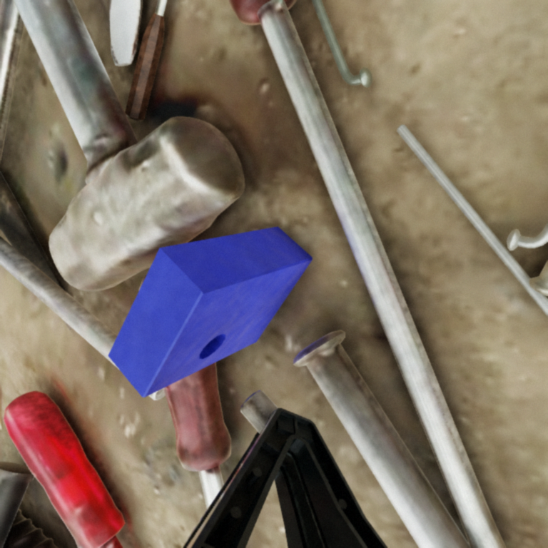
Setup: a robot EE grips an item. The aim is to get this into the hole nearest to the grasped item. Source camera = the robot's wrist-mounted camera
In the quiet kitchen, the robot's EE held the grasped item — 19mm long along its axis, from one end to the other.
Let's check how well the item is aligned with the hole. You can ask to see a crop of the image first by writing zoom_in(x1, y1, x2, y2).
zoom_in(140, 280, 280, 420)
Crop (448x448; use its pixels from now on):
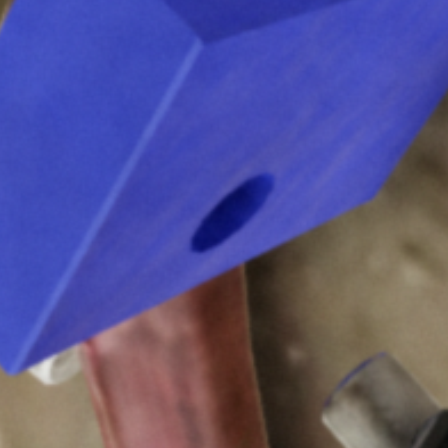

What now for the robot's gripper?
Tilt the item's tail end 4 deg to the far side, pivoting on its leading end. Move the item 3 mm right and 3 mm to the near side. Then slide it straight in.

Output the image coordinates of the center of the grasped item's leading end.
(354, 382)

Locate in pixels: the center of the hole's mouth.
(233, 212)

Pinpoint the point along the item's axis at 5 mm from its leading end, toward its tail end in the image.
(386, 418)

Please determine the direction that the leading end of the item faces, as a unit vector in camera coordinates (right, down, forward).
[-0.66, -0.64, 0.39]

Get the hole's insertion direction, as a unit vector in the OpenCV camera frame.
[-0.69, -0.65, 0.32]

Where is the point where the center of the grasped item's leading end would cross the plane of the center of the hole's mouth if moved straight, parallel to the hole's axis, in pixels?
(219, 235)

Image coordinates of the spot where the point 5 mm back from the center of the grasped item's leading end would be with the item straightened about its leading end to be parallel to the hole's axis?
(387, 418)
